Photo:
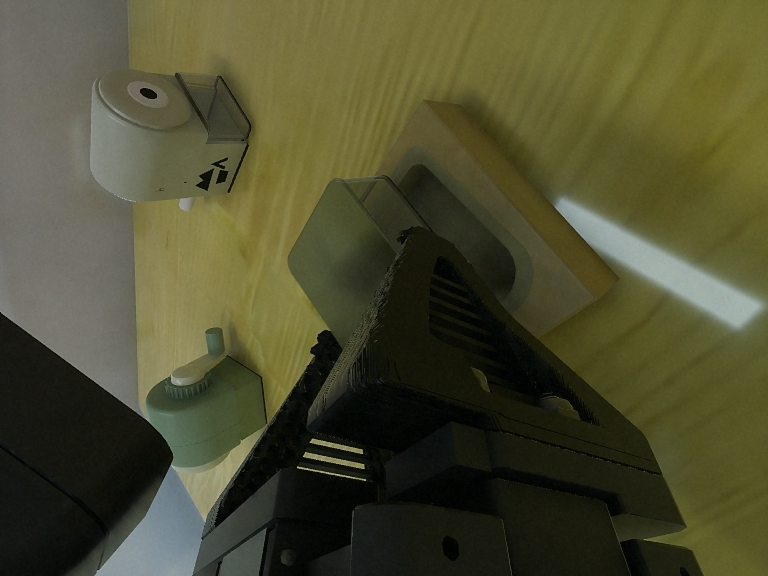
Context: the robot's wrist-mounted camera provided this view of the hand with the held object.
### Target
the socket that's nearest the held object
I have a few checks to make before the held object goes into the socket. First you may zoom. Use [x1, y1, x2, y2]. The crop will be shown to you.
[280, 80, 660, 460]
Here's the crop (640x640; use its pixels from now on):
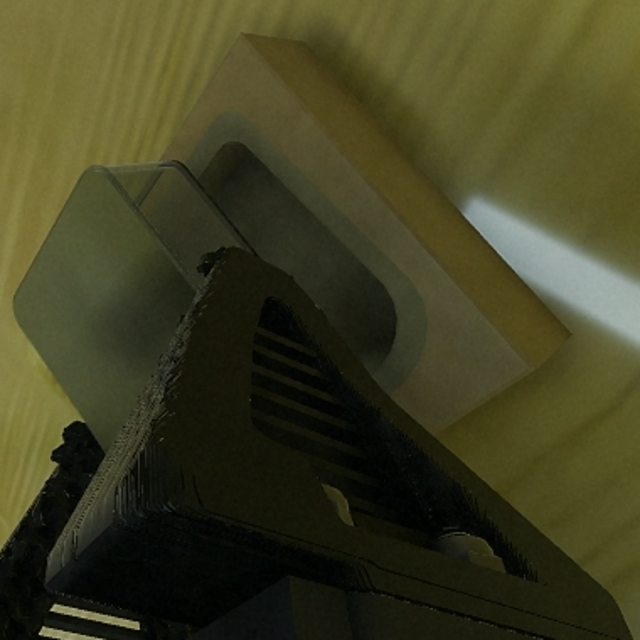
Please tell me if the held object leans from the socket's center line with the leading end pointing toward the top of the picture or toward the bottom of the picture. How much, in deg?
0.8° up
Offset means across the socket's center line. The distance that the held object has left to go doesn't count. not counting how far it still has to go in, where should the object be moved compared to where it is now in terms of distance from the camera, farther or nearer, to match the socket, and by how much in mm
nearer, 8 mm
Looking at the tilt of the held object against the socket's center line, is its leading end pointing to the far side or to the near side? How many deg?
1.1° to the far side
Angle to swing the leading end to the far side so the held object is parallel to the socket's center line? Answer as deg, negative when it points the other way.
-1.1
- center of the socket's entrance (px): [250, 303]
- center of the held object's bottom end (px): [194, 321]
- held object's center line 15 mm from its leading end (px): [150, 337]
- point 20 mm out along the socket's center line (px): [196, 321]
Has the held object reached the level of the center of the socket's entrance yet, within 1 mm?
no
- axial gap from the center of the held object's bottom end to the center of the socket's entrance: 12 mm
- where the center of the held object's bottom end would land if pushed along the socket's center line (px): [226, 310]
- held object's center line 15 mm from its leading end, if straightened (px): [149, 336]
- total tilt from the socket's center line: 1.4°
